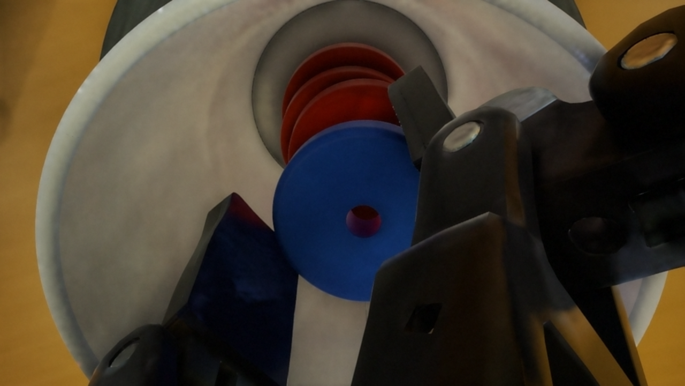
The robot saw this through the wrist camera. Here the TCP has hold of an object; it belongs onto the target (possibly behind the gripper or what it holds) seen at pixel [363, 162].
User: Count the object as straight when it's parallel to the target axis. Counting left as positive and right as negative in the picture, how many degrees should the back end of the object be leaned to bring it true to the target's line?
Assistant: -5°

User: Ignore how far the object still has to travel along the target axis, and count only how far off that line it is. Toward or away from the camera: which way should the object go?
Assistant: Toward the camera

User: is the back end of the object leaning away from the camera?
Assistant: no

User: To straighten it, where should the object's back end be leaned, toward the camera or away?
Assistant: It should be leaned away from the camera.
